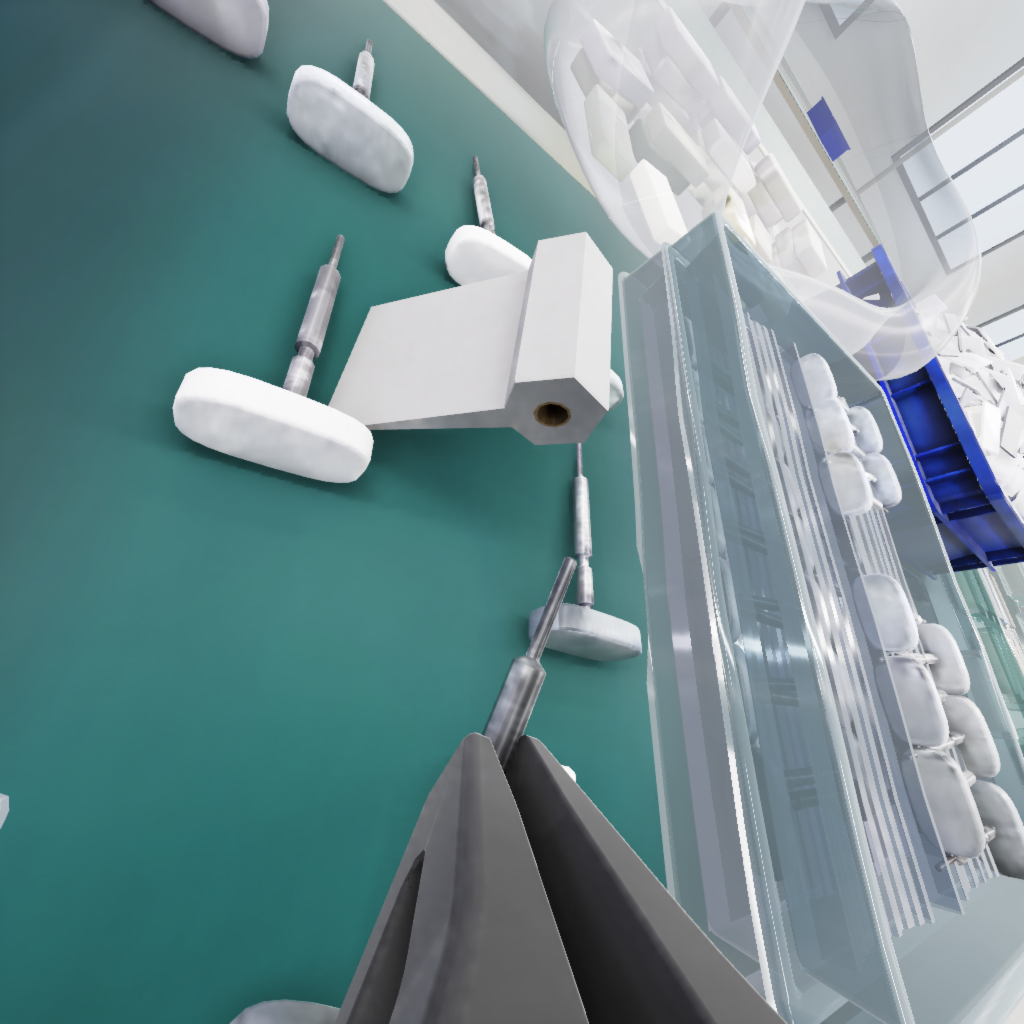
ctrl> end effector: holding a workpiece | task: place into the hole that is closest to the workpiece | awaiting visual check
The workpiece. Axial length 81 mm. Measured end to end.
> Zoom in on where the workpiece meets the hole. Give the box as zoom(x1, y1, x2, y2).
zoom(390, 280, 820, 710)
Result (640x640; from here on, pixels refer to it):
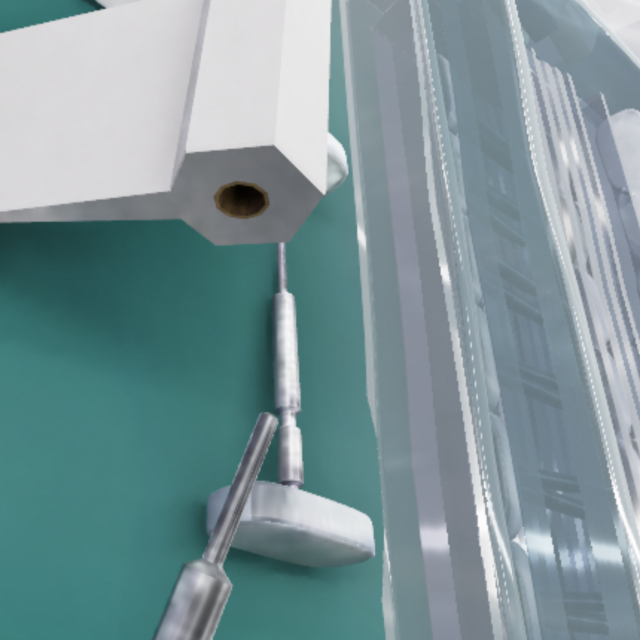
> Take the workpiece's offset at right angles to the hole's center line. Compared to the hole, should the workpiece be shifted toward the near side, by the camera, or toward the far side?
Toward the far side, 1.5 mm.
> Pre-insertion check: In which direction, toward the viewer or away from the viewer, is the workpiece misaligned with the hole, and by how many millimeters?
Toward the viewer, 1.5 mm
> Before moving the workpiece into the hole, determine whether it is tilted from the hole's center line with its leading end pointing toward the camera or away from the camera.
Toward
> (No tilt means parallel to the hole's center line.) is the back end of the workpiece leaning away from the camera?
yes
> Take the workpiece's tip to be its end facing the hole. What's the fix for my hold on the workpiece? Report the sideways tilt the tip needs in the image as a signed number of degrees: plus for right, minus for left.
-17°
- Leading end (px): x=270, y=414
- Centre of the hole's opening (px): x=241, y=200
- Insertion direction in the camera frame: [0.13, -0.88, 0.46]
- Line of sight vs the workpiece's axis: 77°
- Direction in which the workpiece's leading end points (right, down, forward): [0.40, -0.87, 0.28]
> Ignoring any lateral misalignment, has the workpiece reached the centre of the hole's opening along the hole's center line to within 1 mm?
No
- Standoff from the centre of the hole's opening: 33.1 mm
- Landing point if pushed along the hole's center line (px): x=284, y=196
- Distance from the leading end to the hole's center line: 6.3 mm
